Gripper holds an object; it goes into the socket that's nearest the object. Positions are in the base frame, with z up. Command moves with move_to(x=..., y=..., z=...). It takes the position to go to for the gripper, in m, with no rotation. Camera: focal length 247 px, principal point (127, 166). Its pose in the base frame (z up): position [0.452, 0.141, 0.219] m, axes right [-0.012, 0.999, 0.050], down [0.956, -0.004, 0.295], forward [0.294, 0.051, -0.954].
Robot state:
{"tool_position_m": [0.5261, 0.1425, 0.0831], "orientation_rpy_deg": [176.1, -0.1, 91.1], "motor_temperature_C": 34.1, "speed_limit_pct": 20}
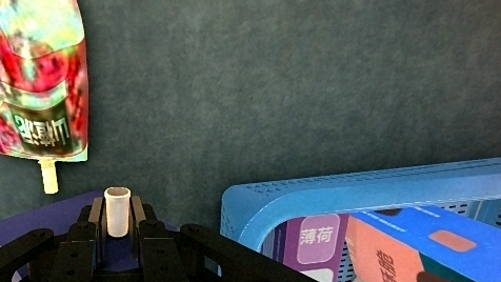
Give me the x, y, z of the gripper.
[0.5261, 0.1425, 0.0831]
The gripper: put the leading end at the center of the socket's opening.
move_to(x=0.5309, y=0.1421, z=0.0777)
